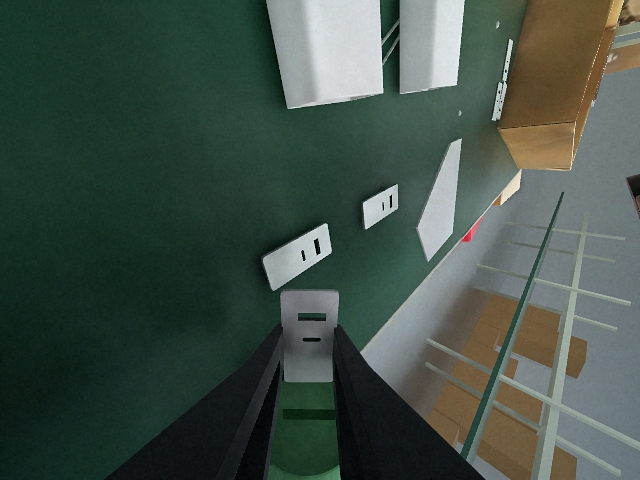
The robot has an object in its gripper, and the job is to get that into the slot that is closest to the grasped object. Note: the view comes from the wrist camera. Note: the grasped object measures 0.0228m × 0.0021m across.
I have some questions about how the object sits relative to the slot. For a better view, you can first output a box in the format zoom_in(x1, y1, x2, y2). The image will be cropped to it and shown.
zoom_in(180, 240, 420, 480)
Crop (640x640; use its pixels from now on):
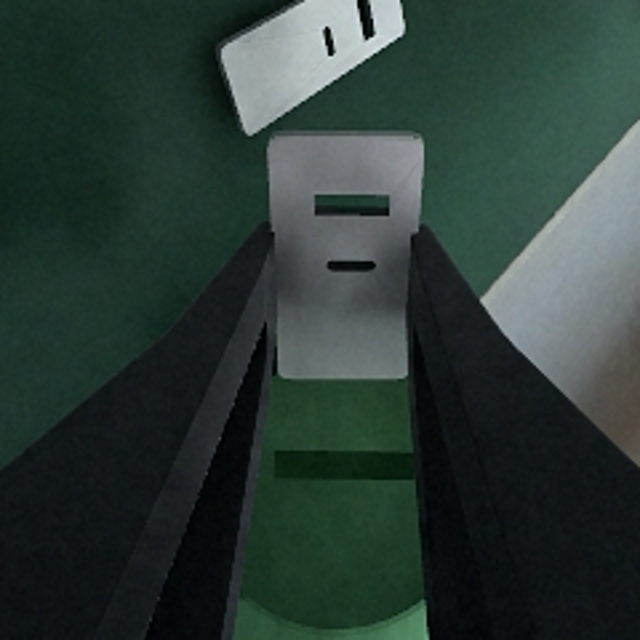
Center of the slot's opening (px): (343, 464)
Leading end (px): (343, 373)
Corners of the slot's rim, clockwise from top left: (274, 450), (413, 452), (415, 480), (269, 478)
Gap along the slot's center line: 18.2 mm
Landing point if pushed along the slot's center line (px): (344, 450)
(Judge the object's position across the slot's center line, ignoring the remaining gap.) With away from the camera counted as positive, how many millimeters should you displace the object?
-2.6 mm
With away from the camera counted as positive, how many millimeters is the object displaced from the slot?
2.6 mm
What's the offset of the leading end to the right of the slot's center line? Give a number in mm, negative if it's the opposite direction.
+0.3
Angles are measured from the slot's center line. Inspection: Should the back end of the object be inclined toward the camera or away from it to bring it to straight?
The back end should be inclined 7° away from the camera.
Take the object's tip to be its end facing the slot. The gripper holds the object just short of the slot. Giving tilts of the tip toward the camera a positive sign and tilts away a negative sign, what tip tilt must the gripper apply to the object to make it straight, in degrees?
+7°
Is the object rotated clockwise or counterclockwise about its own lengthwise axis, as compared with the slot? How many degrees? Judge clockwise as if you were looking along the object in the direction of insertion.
2 degrees counterclockwise
